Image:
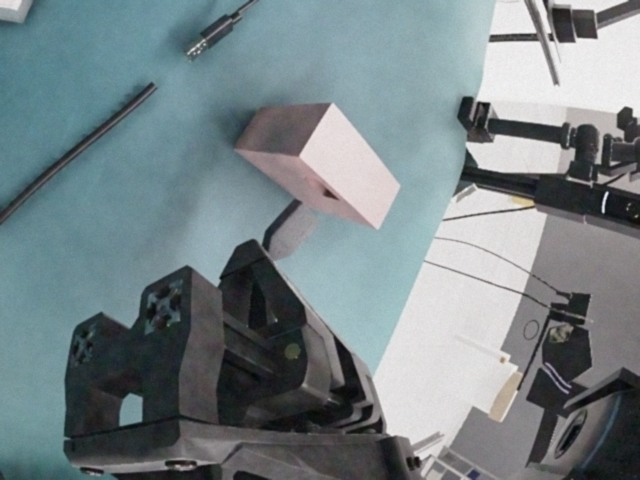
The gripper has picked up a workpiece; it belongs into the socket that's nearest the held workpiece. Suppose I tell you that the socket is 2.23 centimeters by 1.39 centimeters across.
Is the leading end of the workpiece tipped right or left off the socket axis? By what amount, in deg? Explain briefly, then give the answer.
Leading end at x=308, y=210
20 mm back along its center line: x=281, y=239
If it were straight, that would be at x=289, y=244
The difference has a component of 8.7 px left
At about 1.97 px/mm, that's 8.7 / 1.97 = 4.4 mm
Its back end leans asin(4.4 / 20) = 13° that way, so its leading end points right
Answer: 13° right
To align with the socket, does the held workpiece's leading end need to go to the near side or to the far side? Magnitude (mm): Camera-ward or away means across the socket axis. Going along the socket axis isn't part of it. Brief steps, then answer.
Leading end at x=308, y=210, socket at x=320, y=188
Gap along the axis ≈ 14.2 mm
Pushed straight in, it lands at x=321, y=187
Its miss has a component of 1.5 px to the near side
Scale that way ≈ 0.47 px/mm
Offset = 1.5 / 0.47 = 3.2 mm
Answer: 3.2 mm to the far side
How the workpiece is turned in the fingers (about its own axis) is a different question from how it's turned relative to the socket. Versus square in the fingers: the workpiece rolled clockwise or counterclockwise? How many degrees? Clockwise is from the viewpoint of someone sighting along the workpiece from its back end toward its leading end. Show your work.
Across its leading end, its midline runs from x=298, y=199 to x=317, y=220
Square in the fingers, that would run from x=300, y=199 to x=315, y=219
So it's rolled about 11° counterclockwise
Answer: 11° counterclockwise
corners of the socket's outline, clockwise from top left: x=299, y=175, x=317, y=179, x=341, y=201, x=324, y=196
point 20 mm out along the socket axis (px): x=302, y=220
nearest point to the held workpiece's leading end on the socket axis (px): x=307, y=211
